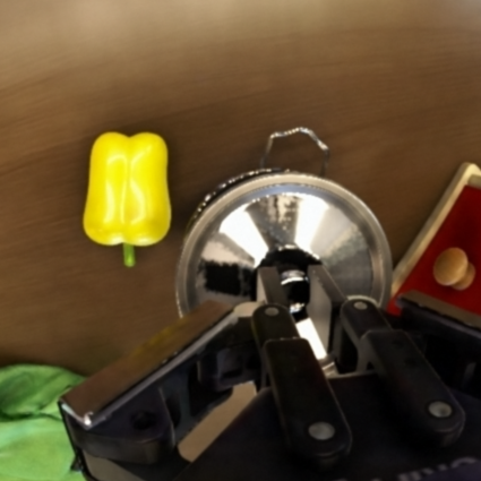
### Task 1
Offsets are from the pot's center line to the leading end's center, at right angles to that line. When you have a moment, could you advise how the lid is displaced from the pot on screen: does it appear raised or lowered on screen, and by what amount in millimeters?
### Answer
Raised, 6 mm
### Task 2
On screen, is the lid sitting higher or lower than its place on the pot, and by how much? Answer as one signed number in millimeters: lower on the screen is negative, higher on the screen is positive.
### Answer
+6 mm
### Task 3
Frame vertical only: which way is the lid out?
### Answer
Toward the top
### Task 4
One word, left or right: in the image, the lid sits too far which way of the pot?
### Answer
left
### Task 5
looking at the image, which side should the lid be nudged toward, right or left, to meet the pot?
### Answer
right
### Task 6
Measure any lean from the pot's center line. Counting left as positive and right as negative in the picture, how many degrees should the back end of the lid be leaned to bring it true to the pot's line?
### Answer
-7°
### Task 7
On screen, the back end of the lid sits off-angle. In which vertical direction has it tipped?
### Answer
Up
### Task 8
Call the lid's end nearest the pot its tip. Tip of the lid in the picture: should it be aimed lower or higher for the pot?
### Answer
higher
